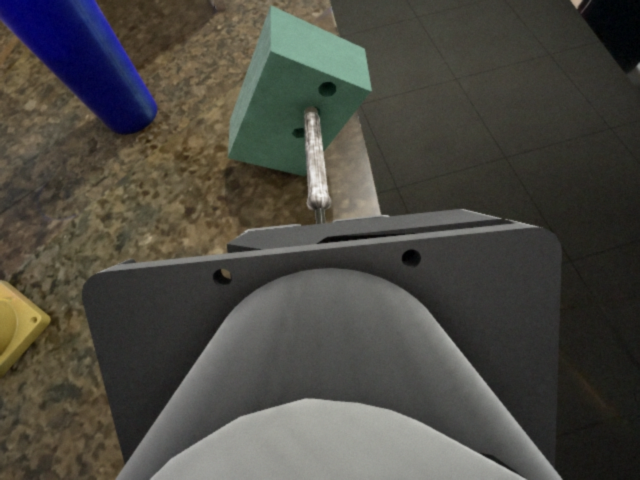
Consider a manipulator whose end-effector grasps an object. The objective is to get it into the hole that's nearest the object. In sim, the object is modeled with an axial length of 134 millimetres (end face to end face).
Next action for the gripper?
Move the object 0.9 mm to the right and 6.8 mm away from the viewer. Then push it straight in.

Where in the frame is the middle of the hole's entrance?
[312, 113]

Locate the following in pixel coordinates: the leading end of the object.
[310, 110]

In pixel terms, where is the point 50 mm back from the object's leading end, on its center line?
[316, 175]

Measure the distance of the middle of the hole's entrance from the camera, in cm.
23.6 cm

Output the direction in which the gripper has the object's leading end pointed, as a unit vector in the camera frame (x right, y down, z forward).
[-0.08, -0.91, 0.40]

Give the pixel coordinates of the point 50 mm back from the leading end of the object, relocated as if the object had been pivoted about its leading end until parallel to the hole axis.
[315, 175]

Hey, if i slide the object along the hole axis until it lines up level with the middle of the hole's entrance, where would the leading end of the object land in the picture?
[310, 105]
